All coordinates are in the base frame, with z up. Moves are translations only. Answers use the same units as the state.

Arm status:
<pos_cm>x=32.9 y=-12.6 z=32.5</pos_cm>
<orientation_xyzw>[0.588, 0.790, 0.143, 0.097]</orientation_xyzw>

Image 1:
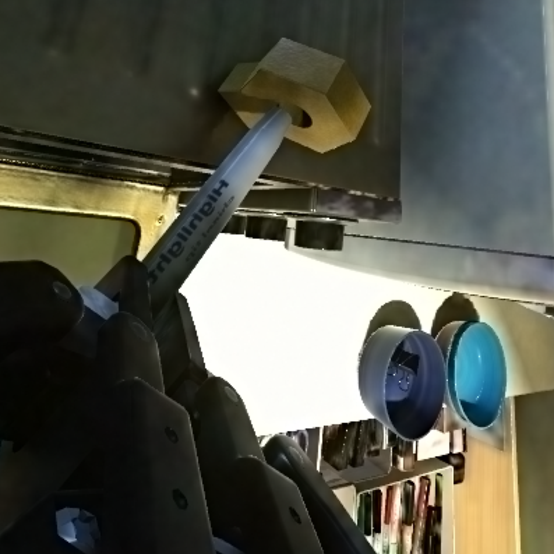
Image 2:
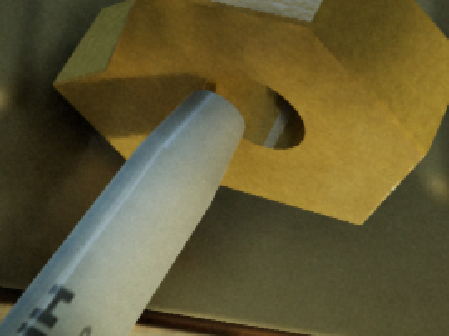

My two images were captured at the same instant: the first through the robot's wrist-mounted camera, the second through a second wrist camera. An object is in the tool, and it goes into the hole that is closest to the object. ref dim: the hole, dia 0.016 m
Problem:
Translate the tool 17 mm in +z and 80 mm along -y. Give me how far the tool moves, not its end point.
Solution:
x=0.0 y=-8.0 z=1.7
